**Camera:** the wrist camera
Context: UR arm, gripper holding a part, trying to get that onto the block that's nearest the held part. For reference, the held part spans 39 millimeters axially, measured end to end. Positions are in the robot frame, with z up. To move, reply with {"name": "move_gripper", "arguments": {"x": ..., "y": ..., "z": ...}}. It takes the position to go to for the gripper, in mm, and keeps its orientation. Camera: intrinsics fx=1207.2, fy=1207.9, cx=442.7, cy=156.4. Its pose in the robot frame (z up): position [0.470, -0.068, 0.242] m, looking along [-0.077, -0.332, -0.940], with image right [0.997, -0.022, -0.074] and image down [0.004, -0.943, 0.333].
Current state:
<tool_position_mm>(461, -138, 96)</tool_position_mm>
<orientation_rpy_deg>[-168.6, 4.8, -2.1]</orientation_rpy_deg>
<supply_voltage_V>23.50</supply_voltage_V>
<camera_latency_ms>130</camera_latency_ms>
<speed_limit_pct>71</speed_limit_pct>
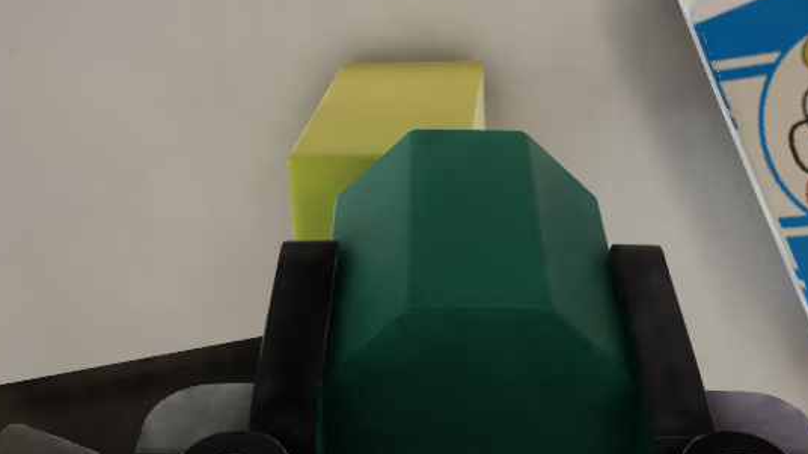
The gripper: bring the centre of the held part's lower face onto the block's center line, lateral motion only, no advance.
{"name": "move_gripper", "arguments": {"x": 445, "y": -147, "z": 96}}
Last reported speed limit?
71%
